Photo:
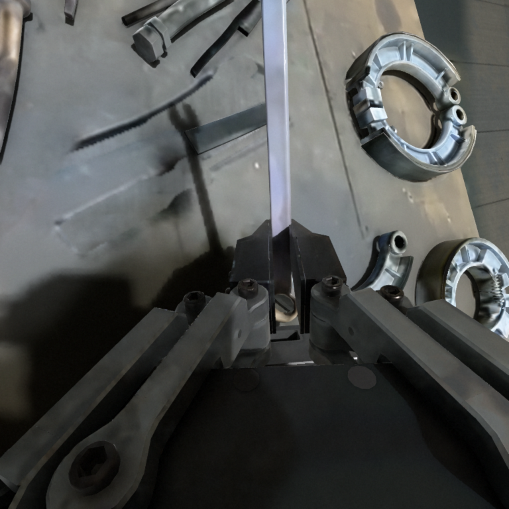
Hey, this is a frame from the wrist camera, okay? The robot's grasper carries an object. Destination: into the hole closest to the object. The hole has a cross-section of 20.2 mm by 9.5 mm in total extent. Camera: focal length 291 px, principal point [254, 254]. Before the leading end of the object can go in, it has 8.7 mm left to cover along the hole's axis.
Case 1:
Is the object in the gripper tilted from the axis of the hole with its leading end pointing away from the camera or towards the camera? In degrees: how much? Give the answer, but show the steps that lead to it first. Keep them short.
If it were straight, the object would be seen about 62° from end-on
It's seen about 61° from end-on
Its back end leans 62 - 61 = 1° towards the camera, so its leading end points away from the camera
So: Away, 1°
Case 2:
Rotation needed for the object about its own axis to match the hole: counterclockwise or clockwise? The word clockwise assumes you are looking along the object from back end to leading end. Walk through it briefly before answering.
Across its leading end, its midline runs from [272, 318] to [293, 320]
Matched to the hole, that would run from [272, 320] to [293, 318]
So it's rolled about 21° clockwise
So: Counterclockwise
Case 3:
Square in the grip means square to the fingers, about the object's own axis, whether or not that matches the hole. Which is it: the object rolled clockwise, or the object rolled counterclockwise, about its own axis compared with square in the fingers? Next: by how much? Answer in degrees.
Clockwise, 16°
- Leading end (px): [282, 319]
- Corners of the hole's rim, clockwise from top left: [256, 332], [296, 329], [300, 339], [257, 343]
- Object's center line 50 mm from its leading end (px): [280, 213]
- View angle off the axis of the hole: 59°
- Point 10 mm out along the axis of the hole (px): [277, 317]
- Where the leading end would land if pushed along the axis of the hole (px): [283, 336]
